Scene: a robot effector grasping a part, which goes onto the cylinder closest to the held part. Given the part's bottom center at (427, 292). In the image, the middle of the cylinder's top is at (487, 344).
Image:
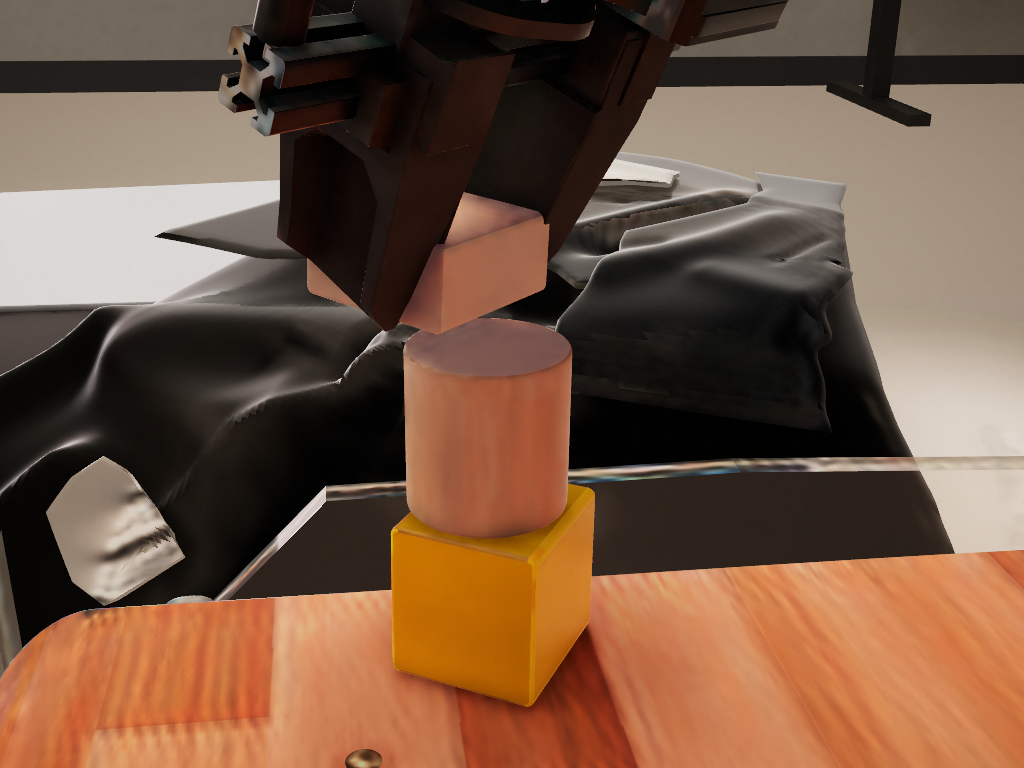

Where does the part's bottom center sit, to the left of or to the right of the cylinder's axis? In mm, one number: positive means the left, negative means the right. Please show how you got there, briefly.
Bottom at (427, 292), cylinder at (487, 344)
Gap along the axis ≈ 8.1 mm
Pushed straight on, it lands at (428, 336)
Its miss has a component of 59.3 px to the left
Scale that way ≈ 5.78 px/mm
Offset = 59.3 / 5.78 = 10.3 mm
Final answer: 10.3
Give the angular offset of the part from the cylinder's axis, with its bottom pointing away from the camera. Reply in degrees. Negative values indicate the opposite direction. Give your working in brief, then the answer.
If it were straight, the part would be seen about 72° from end-on
It's seen about 70° from end-on
Its tail end leans 72 - 70 = 2° nearer to the camera, so its bottom points further from the camera
Final answer: 2
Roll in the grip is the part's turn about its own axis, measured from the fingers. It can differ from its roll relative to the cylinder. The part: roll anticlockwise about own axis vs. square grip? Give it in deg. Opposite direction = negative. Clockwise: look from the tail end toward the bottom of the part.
2
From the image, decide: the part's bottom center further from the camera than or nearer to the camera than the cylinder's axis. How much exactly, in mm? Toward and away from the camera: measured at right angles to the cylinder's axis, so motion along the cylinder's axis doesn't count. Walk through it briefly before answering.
Bottom at (427, 292), cylinder at (487, 344)
Gap along the axis ≈ 8.1 mm
Pushed straight on, it lands at (428, 336)
Its miss has a component of 9.0 px further from the camera
Scale that way ≈ 2.02 px/mm
Offset = 9.0 / 2.02 = 4.5 mm
Final answer: 4.5 mm further
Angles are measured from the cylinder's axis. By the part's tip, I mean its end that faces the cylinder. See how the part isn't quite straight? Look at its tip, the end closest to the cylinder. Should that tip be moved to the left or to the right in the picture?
Right
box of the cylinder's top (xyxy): [403, 317, 572, 376]
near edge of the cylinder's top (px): (490, 377)
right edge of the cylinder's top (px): (572, 344)
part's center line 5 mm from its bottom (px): (428, 264)
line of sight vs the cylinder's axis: 69°
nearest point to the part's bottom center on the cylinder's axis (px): (488, 300)
